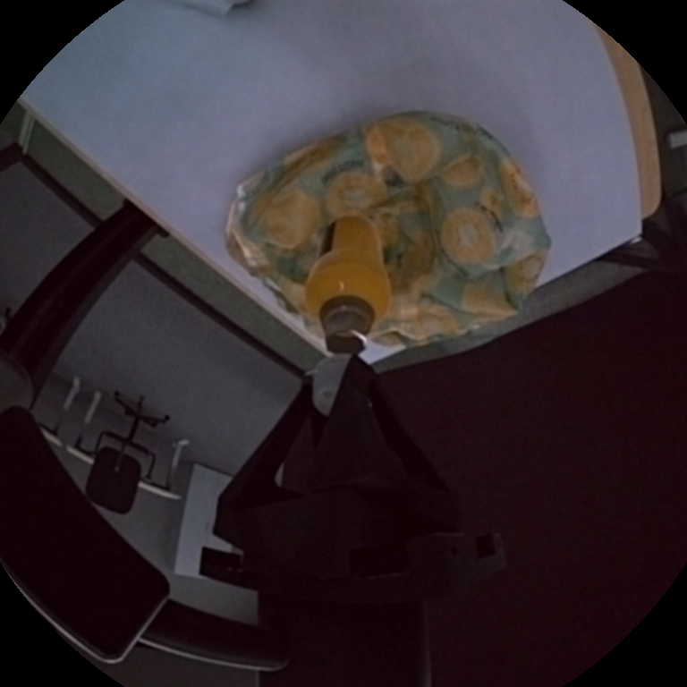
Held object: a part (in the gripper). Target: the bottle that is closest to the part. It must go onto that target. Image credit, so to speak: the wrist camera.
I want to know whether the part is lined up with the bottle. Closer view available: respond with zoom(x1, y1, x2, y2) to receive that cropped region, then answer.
zoom(280, 290, 400, 410)
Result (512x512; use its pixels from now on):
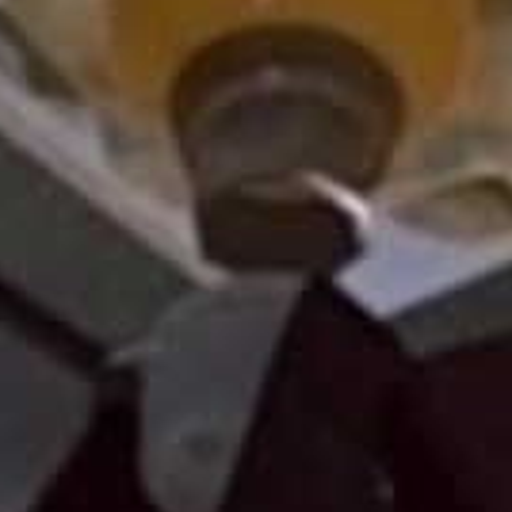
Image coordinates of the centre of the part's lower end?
x=271, y=362
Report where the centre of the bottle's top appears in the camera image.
x=280, y=234
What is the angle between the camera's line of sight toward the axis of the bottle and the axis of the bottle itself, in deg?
49°
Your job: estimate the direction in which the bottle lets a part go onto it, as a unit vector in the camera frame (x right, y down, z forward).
[0.04, -0.76, 0.65]
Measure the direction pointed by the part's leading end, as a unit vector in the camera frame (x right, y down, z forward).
[0.03, -0.65, 0.76]
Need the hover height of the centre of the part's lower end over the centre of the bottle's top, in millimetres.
21.1 mm
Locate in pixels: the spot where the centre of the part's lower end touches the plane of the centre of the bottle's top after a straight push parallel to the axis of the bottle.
x=277, y=235
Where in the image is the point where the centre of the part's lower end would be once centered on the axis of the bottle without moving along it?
x=274, y=361
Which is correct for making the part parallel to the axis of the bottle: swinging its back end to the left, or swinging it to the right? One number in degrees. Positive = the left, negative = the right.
1
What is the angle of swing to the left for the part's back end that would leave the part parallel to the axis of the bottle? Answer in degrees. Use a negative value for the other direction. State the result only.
1
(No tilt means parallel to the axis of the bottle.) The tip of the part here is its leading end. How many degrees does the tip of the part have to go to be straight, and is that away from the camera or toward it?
9°, toward the camera
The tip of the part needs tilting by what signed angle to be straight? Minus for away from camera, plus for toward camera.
+9°
